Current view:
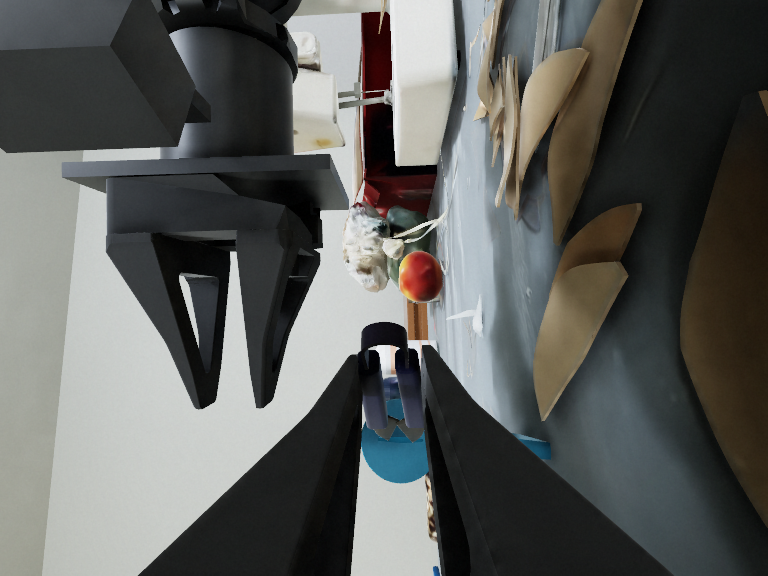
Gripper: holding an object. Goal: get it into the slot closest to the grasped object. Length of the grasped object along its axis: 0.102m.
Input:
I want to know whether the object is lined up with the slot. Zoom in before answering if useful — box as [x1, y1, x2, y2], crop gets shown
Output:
[250, 316, 510, 576]
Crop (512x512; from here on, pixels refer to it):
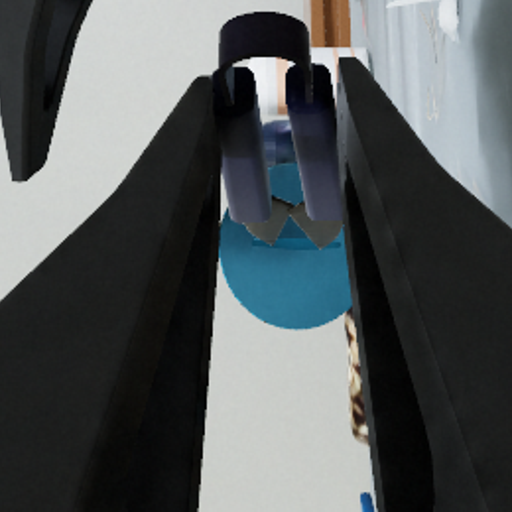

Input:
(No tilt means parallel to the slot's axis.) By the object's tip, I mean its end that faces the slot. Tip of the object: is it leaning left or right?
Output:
Right.

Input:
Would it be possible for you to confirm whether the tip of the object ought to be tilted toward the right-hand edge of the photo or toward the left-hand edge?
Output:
It ought to be tilted toward the left-hand edge.

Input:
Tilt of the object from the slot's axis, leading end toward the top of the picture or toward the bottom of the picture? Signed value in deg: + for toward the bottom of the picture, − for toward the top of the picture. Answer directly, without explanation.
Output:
20.1

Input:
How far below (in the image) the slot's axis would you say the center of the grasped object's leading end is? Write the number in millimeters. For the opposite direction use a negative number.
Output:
-0.7

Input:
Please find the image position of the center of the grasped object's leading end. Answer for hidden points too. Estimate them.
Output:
(296, 247)

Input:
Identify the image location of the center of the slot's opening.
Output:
(296, 244)

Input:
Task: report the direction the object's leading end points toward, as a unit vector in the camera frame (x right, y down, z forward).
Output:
[0.08, 0.60, 0.80]

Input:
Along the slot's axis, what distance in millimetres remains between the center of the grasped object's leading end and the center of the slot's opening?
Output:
Unclear from nearly end-on: probably 4 to 26 mm. A side view would settle it.

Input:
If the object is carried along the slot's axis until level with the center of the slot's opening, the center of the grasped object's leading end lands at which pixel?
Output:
(295, 241)
